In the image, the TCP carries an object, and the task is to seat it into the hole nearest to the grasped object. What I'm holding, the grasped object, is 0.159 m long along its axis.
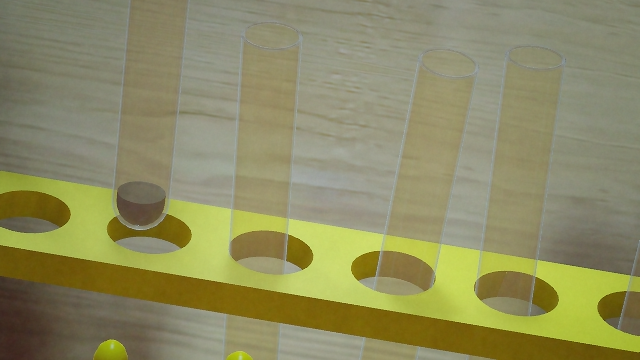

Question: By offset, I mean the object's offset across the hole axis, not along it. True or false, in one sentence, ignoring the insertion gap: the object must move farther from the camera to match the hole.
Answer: True, it must move farther from the camera.

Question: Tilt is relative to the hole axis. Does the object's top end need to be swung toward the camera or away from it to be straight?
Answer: The top end needs to be swung toward the camera.

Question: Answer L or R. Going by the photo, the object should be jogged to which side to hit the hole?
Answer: R
